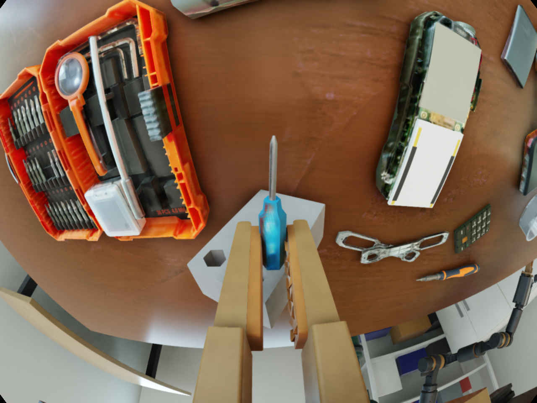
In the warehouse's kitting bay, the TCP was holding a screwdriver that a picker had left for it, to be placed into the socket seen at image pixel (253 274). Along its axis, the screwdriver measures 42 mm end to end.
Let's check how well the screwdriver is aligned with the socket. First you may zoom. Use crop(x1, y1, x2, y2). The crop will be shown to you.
crop(190, 200, 370, 380)
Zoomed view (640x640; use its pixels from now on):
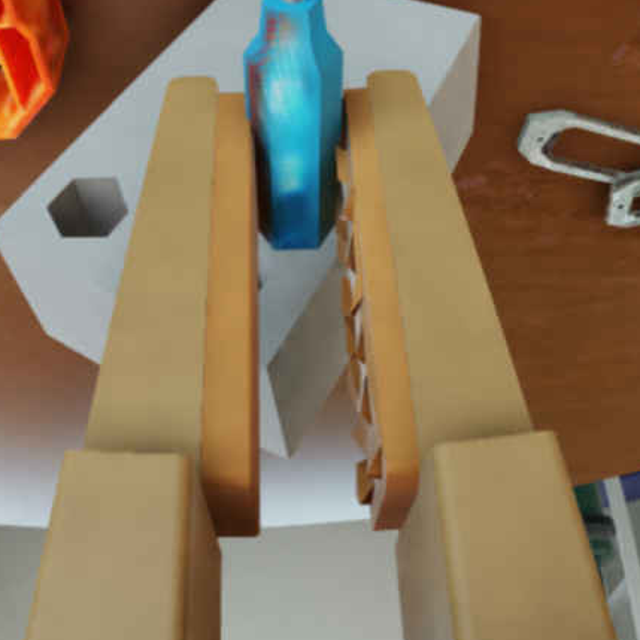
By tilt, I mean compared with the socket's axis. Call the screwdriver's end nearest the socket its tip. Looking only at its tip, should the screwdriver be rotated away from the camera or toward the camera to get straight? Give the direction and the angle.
Away from the camera, 3°
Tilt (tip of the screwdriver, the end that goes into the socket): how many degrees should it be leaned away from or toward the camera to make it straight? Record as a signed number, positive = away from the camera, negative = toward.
3°
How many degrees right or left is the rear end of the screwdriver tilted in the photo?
5° right.
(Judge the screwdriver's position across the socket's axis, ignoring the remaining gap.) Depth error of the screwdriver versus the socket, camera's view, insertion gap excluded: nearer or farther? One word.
nearer
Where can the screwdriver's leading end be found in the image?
(295, 228)
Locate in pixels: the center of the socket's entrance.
(225, 267)
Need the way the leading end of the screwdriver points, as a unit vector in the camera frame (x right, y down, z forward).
[0.02, 0.85, 0.52]
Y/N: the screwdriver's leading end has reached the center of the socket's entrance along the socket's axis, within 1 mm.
No
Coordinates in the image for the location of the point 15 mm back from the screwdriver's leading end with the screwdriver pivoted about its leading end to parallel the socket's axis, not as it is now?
(279, 110)
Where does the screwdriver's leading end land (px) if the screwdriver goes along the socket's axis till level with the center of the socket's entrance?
(309, 331)
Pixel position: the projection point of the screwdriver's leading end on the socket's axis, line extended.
(199, 161)
